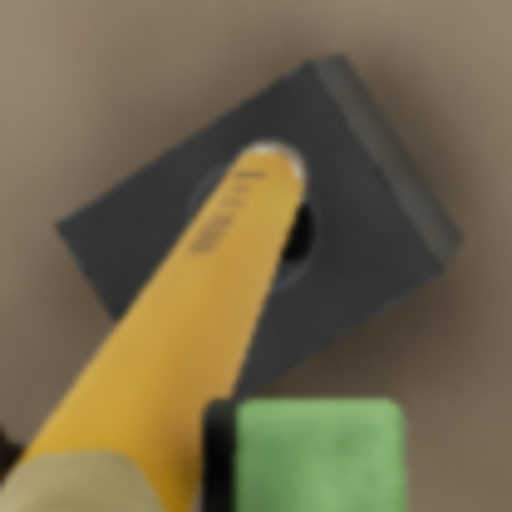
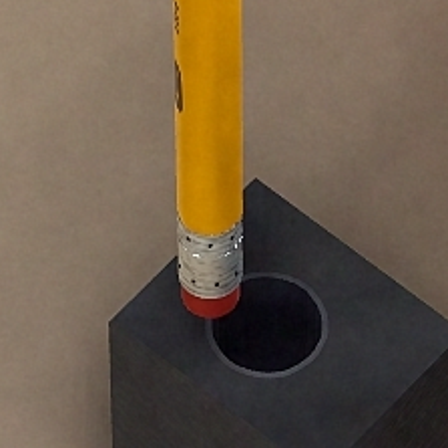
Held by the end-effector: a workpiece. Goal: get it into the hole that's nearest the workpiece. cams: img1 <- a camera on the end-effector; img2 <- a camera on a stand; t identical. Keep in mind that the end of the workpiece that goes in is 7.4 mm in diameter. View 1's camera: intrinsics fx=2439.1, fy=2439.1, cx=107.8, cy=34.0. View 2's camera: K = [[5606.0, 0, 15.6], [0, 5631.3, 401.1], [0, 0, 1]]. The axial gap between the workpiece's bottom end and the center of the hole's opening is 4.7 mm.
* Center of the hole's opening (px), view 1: (252, 227)
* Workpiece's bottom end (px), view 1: (271, 173)
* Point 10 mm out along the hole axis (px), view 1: (238, 236)
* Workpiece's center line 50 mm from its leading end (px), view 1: (243, 227)
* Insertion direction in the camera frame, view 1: [0.20, -0.02, 0.98]
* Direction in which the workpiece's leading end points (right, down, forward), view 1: [0.11, -0.03, 0.99]
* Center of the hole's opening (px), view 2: (266, 324)
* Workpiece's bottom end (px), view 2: (210, 296)
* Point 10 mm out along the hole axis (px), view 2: (267, 279)
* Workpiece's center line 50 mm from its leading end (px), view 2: (207, 24)
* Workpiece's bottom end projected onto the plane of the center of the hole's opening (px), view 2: (210, 317)
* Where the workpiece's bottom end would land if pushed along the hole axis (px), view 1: (278, 169)
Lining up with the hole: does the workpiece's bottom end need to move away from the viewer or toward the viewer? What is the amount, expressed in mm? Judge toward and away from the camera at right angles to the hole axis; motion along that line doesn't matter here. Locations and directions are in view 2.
Toward, 0.8 mm
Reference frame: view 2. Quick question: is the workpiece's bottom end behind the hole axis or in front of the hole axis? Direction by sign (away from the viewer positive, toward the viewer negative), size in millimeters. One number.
+0.8
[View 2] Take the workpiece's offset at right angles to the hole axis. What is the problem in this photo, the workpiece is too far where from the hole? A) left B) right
A
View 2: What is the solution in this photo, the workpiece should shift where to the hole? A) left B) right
B
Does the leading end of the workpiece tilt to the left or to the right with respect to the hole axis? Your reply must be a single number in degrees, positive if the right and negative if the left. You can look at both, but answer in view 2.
+1
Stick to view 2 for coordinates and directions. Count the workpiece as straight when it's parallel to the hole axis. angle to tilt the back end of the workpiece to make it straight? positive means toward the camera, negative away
+5°
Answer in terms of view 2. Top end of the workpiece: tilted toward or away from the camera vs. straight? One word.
away
